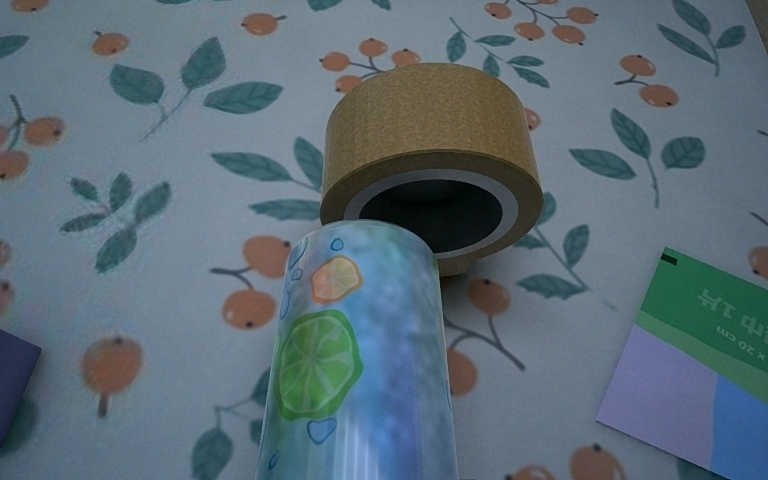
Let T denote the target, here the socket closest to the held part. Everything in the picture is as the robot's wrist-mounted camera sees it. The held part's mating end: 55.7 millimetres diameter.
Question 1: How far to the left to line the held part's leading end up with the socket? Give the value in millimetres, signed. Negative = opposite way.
-26.4
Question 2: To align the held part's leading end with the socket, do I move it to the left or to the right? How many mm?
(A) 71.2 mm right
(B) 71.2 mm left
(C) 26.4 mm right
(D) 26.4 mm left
C
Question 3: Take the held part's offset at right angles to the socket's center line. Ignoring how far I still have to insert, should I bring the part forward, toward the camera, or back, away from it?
I should bring it back.
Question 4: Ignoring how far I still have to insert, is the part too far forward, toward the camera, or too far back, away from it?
It's too far forward.
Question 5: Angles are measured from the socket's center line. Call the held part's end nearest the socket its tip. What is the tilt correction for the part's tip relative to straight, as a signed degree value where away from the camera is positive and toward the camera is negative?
-8°
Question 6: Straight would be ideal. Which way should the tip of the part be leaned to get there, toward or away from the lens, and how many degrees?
Toward the lens, 8°
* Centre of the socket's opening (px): x=429, y=221
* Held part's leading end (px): x=362, y=259
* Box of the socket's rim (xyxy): [358, 179, 502, 253]
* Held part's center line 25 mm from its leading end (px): x=361, y=319
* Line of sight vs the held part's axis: 56 degrees
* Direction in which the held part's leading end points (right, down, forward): [-0.01, -0.80, 0.60]
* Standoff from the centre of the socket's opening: 17.2 mm
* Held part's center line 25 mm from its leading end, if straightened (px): x=361, y=322
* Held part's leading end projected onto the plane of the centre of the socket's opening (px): x=363, y=220
